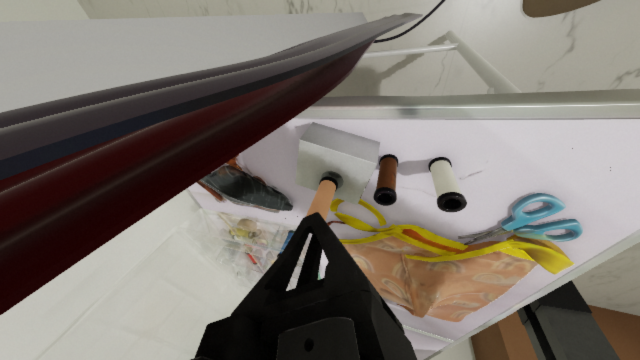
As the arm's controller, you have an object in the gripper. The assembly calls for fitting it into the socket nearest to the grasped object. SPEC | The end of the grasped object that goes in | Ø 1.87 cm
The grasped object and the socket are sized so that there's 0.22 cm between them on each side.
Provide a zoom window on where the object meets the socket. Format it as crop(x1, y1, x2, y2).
crop(280, 140, 380, 240)
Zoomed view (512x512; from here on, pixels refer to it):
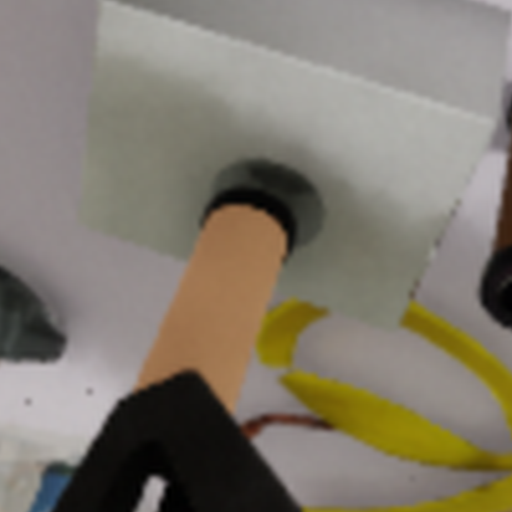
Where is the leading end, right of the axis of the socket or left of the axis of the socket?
left
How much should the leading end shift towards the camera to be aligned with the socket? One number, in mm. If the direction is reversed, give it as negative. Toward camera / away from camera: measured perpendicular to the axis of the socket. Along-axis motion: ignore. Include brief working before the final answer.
Leading end at [251, 221], socket at [266, 207]
Gap along the axis ≈ 0.4 mm
Pushed straight in, it lands at [252, 220]
Its miss has a component of 17.2 px farther from the camera
Scale that way ≈ 3.68 px/mm
Offset = 17.2 / 3.68 = 4.7 mm
Answer: 4.7
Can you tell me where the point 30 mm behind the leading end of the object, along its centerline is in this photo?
[209, 334]
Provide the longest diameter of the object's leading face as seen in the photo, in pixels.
95 px
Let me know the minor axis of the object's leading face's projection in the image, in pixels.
68 px
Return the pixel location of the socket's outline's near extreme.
[283, 164]
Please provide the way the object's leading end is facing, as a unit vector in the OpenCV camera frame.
[0.28, -0.64, 0.71]
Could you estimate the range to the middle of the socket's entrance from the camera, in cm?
18.4 cm
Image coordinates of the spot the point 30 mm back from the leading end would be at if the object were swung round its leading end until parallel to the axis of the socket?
[207, 334]
